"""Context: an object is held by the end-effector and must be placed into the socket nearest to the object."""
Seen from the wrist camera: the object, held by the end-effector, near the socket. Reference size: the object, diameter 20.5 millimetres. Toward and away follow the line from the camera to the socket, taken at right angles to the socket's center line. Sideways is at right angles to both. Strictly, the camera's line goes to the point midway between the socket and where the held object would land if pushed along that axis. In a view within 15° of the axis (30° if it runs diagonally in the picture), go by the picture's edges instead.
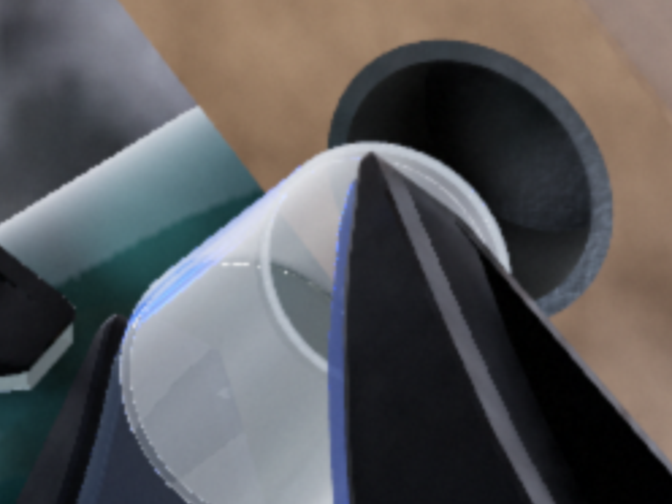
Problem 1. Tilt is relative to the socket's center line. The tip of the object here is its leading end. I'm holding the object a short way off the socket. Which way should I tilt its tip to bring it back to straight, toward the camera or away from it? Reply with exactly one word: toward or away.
toward
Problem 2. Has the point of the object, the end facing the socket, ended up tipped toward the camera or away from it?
Away from it
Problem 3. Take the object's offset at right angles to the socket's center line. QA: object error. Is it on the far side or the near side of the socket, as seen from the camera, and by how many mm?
Far side, 5.1 mm
